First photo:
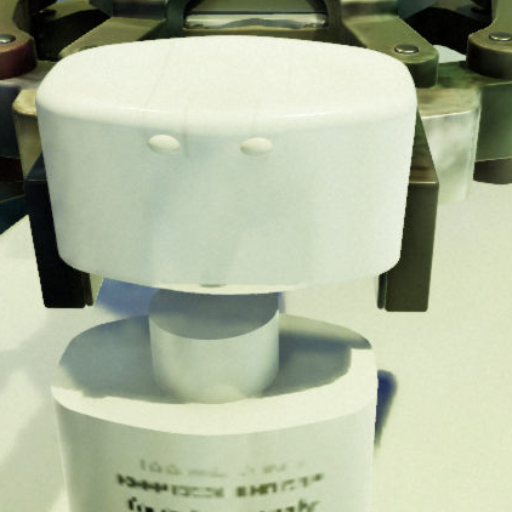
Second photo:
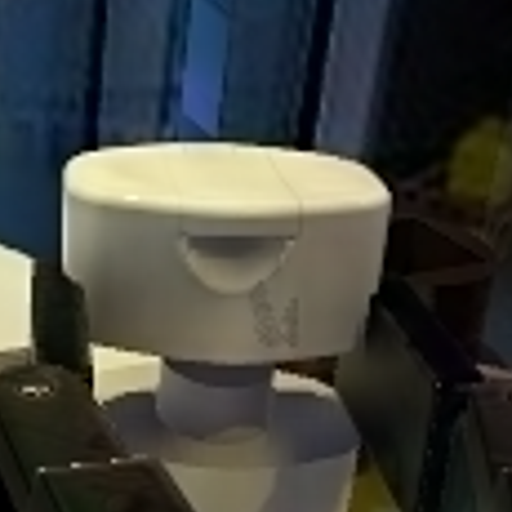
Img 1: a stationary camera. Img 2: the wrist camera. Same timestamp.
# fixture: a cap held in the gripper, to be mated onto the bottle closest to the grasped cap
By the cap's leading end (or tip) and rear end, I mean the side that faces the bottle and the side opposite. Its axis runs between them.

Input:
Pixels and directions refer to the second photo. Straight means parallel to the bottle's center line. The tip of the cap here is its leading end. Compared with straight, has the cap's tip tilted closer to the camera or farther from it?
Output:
Closer to the camera.
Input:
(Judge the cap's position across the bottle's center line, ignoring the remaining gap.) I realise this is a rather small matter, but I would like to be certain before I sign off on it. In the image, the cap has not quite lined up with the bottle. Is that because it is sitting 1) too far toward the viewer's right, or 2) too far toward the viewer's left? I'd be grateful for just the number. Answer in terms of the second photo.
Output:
2
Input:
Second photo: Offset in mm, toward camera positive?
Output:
4.2 mm
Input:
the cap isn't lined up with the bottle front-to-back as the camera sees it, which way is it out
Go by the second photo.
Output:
forward, toward the camera
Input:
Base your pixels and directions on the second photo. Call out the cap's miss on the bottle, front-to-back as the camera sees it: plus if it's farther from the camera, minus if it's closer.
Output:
-4.2 mm
